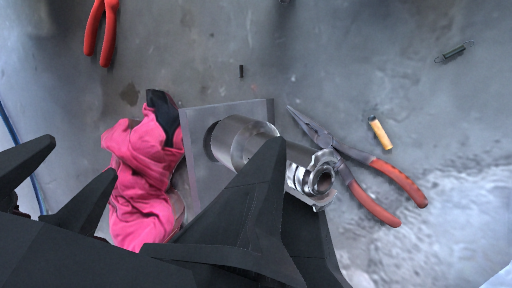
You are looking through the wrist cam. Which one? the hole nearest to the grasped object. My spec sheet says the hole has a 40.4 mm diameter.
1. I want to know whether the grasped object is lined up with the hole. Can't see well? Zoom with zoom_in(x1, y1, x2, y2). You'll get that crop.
zoom_in(170, 28, 430, 288)
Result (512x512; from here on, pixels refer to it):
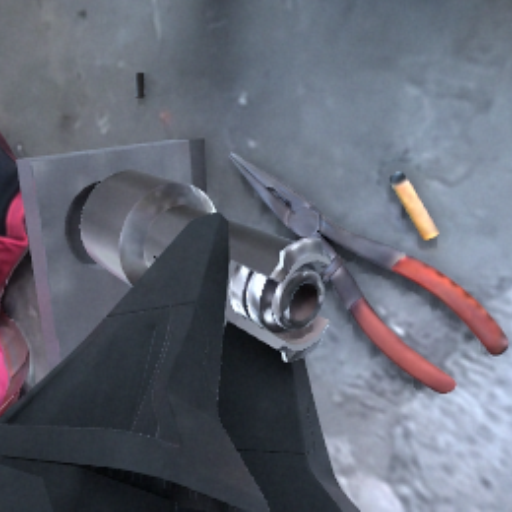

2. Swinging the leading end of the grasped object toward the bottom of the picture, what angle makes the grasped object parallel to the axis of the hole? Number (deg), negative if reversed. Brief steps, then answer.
Leading end at (128, 221)
50 mm back along its center line: (207, 257)
If it were straight, that would be at (213, 241)
The difference has a component of 17.1 px toward the bottom of the picture
At about 3.36 px/mm, that's 17.1 / 3.36 = 5.1 mm
Its rear end leans asin(5.1 / 50) = 6° that way, so its leading end points toward the top of the picture
=> 6

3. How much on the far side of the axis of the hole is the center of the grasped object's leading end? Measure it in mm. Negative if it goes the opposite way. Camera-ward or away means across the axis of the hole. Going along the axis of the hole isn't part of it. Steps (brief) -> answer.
Leading end at (128, 221), hole at (106, 225)
Gap along the axis ≈ 37.4 mm
Pushed straight in, it lands at (84, 210)
Its miss has a component of 25.1 px to the near side
Scale that way ≈ 2.01 px/mm
Offset = 25.1 / 2.01 = 12.5 mm
=> -12.5
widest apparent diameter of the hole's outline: 90 px
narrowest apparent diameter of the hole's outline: 78 px
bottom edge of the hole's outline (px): (95, 268)
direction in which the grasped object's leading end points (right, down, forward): [-0.54, -0.23, 0.81]
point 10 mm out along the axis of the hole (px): (117, 228)
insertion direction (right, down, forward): [-0.58, -0.13, 0.81]
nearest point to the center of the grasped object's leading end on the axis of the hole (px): (152, 237)
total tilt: 6°
